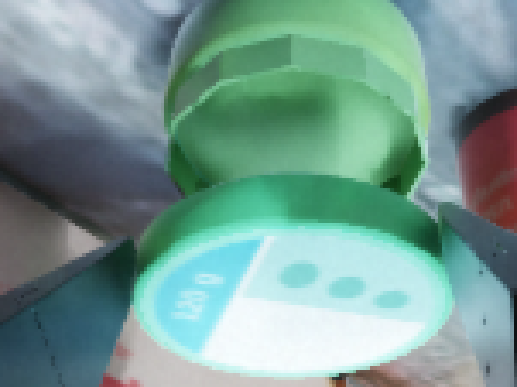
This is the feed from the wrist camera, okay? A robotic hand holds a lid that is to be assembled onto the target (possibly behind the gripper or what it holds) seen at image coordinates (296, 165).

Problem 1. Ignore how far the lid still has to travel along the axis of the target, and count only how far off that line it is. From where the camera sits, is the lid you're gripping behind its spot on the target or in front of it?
Behind
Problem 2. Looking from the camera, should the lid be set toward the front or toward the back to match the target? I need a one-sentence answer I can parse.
It should be set toward the front.
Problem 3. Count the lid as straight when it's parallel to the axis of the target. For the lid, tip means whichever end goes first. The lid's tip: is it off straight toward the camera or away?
Toward, by 3°.
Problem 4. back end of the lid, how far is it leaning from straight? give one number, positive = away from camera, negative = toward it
+3°
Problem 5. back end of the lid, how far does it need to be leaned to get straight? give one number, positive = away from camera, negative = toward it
-3°
